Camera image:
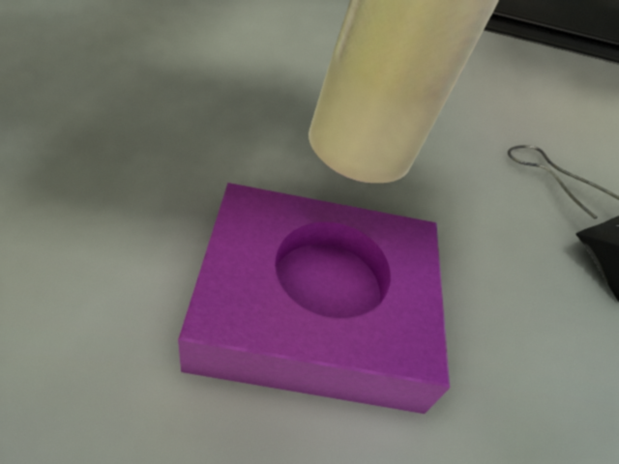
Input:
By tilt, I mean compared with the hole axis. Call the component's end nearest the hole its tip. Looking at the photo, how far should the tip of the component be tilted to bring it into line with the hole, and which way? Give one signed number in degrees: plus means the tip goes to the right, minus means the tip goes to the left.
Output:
4°

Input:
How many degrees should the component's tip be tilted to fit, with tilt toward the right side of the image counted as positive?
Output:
4°

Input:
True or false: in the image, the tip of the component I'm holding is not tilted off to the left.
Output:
False

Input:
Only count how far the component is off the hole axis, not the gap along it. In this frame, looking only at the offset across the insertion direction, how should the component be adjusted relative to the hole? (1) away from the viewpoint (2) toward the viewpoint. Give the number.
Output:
2

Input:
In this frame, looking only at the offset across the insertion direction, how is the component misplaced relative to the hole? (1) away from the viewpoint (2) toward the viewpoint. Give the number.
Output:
1

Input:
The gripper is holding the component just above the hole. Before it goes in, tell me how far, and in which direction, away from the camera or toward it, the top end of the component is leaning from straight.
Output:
6 degrees, away from the camera
